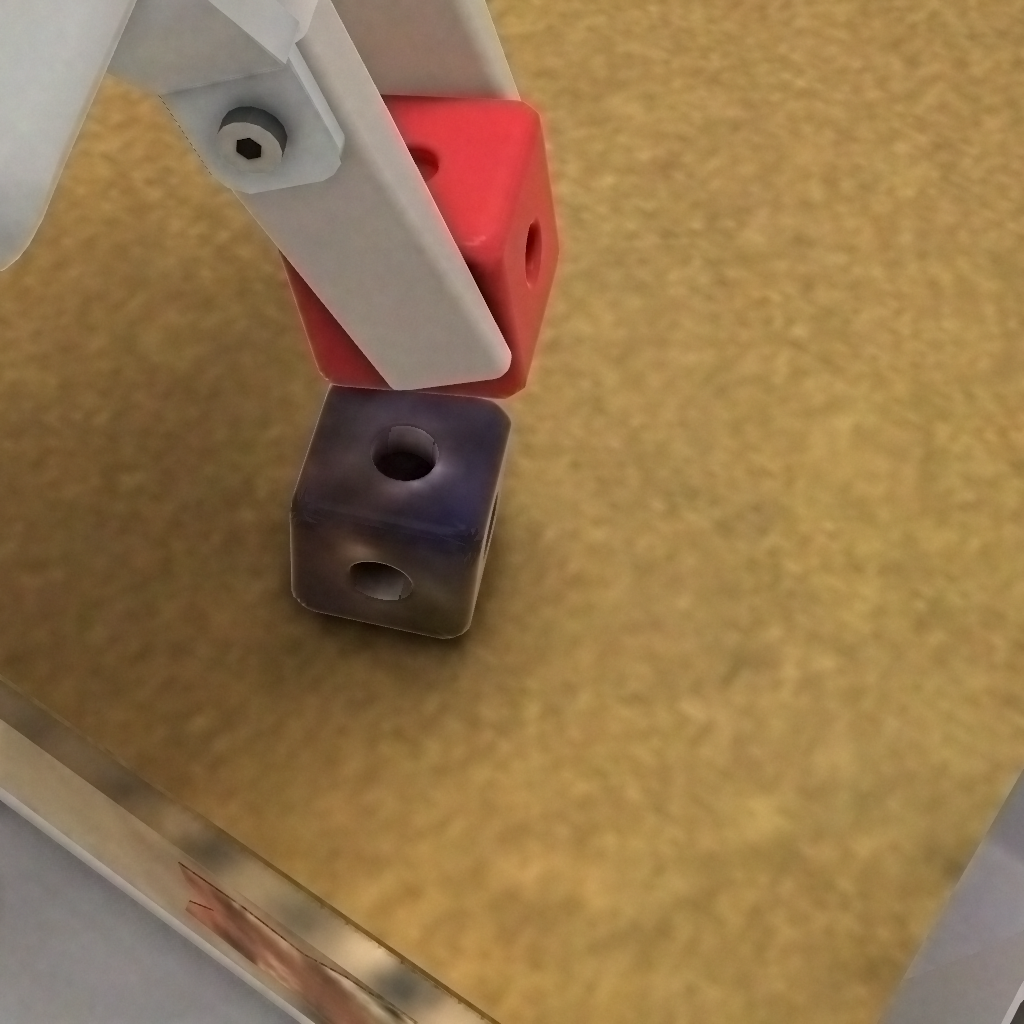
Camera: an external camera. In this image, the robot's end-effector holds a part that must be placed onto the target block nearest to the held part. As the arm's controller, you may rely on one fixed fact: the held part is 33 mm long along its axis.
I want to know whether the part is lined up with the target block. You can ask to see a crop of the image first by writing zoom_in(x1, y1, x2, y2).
zoom_in(220, 100, 770, 650)
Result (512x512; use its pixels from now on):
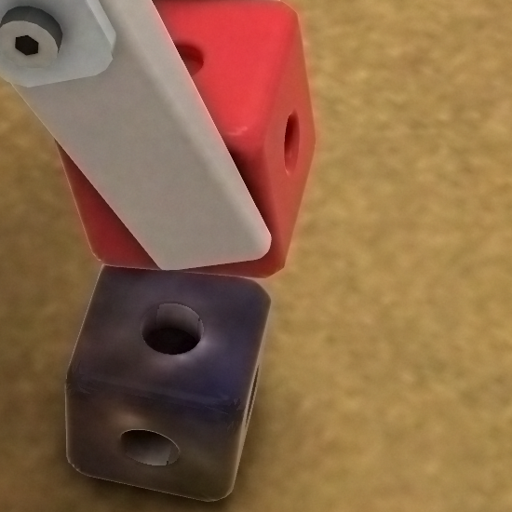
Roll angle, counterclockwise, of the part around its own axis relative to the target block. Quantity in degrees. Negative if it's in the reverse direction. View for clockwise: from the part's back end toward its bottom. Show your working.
Across its bottom, its midline runs from [119, 199] to [300, 212]
Matched to the target block, that would run from [118, 200] to [301, 210]
So it's rolled about 1° clockwise
=> -1
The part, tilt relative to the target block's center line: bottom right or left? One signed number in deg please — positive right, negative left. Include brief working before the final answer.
Bottom at [209, 205]
10 mm back along its center line: [199, 165]
If it were straight, that would be at [212, 165]
The difference has a component of 13.0 px left
At about 5.99 px/mm, that's 13.0 / 5.99 = 2.2 mm
Its back end leans asin(2.2 / 10) = 13° that way, so its bottom points right
=> 13
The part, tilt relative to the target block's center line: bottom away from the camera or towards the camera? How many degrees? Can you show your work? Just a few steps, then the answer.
Bottom at [209, 205]
10 mm back along its center line: [199, 165]
If it were straight, that would be at [212, 165]
The difference has a component of 0.8 px away from the camera
At about 4.43 px/mm, that's 0.8 / 4.43 = 0.2 mm
Its back end leans asin(0.2 / 10) = 1° that way, so its bottom points towards the camera
=> 1 deg towards
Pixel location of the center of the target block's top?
[171, 327]
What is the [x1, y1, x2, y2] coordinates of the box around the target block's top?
[65, 245, 272, 414]
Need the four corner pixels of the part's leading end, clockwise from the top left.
[142, 132], [319, 143], [281, 285], [94, 270]
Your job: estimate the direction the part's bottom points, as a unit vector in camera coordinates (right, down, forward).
[0.13, 0.59, 0.80]
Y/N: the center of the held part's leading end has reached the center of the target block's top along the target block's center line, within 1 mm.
no
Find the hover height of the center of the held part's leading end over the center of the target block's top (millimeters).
35.8
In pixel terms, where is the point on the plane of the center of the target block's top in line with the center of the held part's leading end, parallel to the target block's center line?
[198, 329]
